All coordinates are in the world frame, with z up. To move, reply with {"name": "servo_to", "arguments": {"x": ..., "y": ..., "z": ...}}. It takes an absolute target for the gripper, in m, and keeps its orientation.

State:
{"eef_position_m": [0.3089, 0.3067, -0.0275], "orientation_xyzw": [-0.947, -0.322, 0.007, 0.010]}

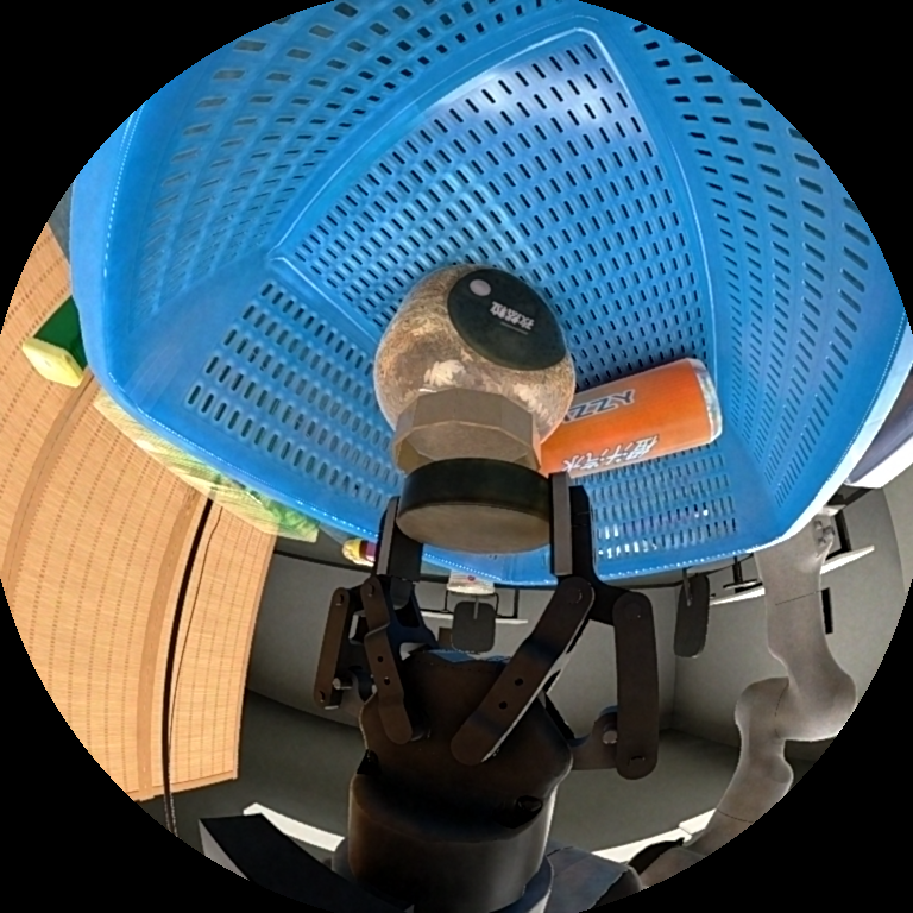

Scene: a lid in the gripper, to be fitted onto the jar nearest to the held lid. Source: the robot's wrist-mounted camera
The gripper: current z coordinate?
-0.0275
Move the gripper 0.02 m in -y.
{"name": "servo_to", "arguments": {"x": 0.3089, "y": 0.2867, "z": -0.0275}}
